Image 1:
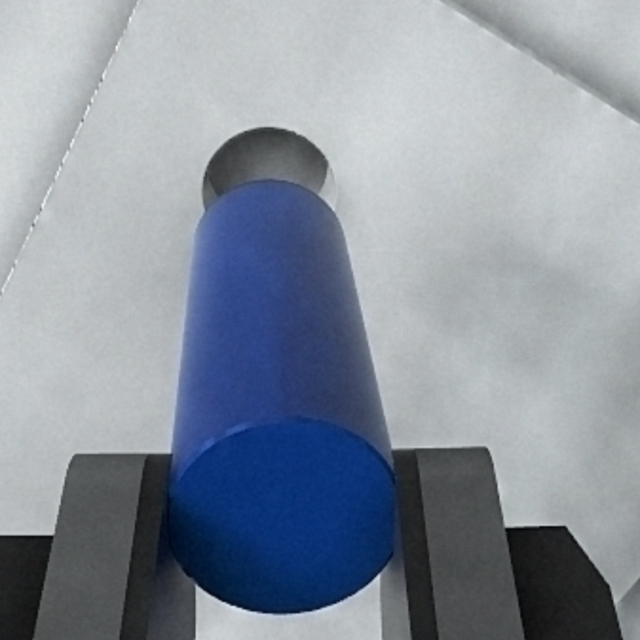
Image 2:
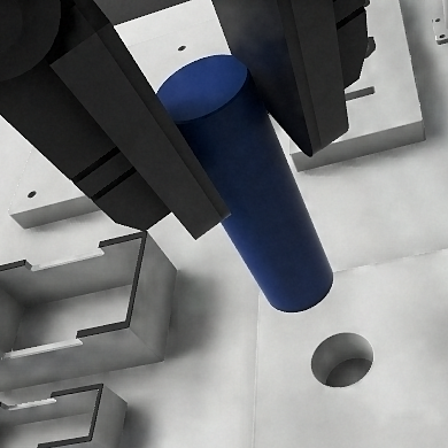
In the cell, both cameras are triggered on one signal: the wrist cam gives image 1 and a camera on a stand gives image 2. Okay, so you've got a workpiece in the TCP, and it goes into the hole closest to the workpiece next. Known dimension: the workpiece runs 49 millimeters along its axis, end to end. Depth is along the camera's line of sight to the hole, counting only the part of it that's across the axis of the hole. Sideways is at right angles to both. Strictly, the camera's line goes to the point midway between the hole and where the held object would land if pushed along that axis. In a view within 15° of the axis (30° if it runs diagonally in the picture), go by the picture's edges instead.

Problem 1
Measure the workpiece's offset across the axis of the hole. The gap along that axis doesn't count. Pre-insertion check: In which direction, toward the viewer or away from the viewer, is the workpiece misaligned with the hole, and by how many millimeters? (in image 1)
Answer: Toward the viewer, 3.2 mm
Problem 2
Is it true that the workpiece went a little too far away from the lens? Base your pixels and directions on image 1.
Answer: No
